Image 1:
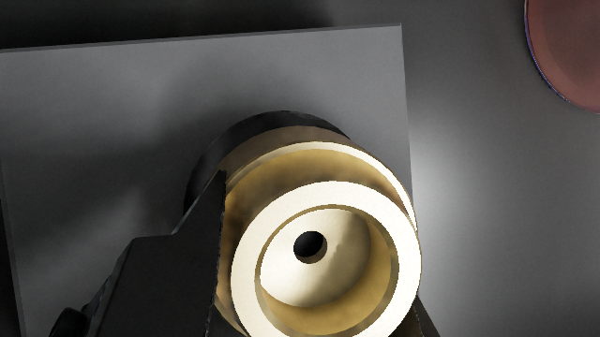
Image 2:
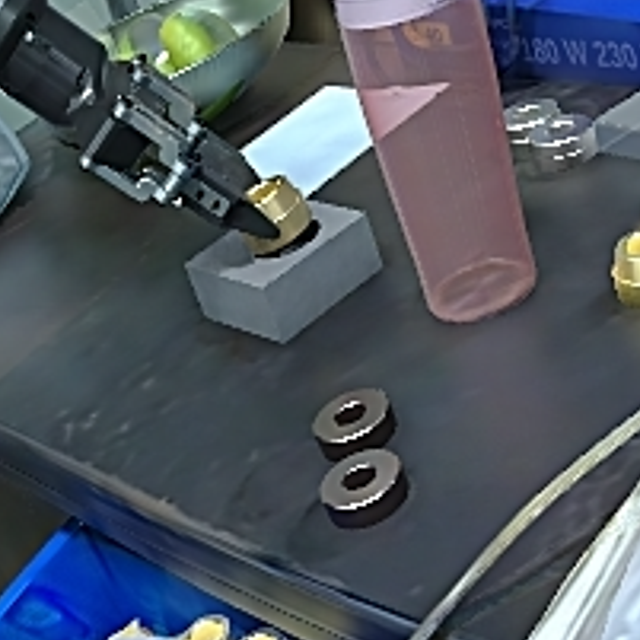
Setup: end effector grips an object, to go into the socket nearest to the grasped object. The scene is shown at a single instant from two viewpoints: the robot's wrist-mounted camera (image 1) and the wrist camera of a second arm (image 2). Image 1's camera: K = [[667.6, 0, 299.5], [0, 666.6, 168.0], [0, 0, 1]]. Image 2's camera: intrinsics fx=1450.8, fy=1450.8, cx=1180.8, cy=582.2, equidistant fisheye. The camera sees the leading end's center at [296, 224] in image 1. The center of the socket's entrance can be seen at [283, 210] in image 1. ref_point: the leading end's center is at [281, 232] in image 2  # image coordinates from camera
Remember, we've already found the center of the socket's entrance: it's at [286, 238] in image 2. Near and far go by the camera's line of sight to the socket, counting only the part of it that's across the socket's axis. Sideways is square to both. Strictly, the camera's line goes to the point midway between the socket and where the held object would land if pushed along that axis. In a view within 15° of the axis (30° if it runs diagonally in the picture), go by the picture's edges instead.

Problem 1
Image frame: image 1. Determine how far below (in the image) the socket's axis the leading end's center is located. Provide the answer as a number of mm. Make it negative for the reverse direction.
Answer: 1.1
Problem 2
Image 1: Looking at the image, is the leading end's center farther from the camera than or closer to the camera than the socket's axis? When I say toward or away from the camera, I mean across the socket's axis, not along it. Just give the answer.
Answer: farther
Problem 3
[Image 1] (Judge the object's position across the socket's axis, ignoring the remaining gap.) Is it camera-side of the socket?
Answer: No.
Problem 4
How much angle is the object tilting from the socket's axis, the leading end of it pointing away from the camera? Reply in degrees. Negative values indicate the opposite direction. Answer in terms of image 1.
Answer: 1
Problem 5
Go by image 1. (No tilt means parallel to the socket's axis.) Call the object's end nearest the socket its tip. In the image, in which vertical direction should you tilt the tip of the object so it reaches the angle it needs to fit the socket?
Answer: Down
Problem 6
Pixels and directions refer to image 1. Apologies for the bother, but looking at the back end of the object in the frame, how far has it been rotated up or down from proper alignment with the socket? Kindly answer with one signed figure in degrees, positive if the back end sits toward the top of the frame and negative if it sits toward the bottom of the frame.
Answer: -9°
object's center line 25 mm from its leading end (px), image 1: [325, 271]
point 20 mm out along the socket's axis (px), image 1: [315, 228]
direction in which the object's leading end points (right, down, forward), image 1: [-0.20, -0.23, 0.95]
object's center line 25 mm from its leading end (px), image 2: [261, 195]
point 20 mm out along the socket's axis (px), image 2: [275, 207]
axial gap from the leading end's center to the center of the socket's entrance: 5.4 mm
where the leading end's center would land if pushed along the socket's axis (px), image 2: [284, 240]
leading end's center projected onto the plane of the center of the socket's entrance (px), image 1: [288, 219]
